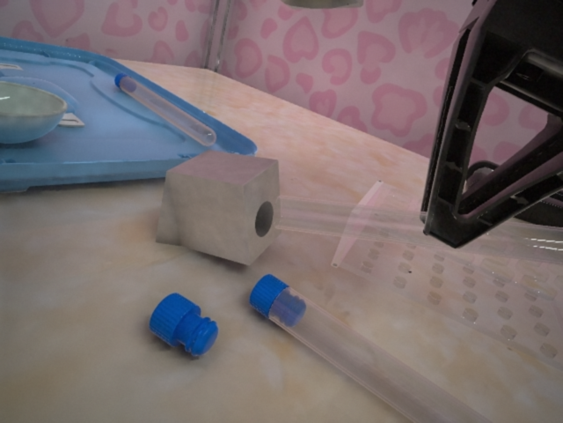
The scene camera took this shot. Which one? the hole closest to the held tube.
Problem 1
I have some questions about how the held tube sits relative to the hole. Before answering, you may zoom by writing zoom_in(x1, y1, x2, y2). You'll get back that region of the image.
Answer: zoom_in(210, 90, 420, 300)
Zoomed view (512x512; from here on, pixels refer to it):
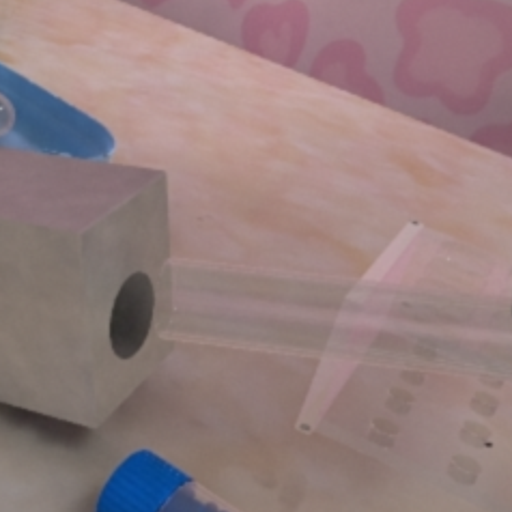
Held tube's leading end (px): (165, 297)
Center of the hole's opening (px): (132, 315)
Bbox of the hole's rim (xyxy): [109, 271, 154, 359]
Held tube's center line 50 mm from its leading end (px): (441, 331)

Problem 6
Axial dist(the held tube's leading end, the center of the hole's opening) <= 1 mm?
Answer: No
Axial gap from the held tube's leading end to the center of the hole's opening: 5.8 mm
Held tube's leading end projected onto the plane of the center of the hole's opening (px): (138, 292)

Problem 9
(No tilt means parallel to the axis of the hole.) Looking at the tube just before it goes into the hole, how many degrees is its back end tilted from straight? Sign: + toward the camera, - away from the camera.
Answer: -11°

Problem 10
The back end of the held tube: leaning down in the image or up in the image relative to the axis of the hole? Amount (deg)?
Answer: Up, 5°
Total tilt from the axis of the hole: 12°
